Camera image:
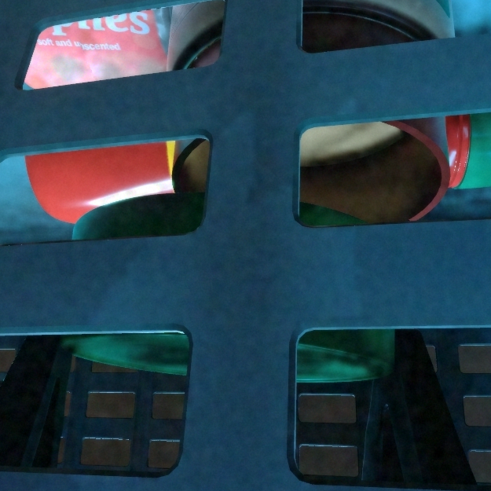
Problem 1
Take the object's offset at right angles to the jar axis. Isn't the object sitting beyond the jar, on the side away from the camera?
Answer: Yes
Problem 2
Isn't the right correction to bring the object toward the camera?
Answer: Yes
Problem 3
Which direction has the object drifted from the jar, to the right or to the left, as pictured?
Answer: It has drifted to the left.
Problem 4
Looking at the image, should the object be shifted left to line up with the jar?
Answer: No
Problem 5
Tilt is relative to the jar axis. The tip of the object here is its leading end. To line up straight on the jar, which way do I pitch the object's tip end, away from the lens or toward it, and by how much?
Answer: Away from the lens, 7.2°
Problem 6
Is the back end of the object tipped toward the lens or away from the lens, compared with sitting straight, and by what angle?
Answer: Away from the lens, 7.2°
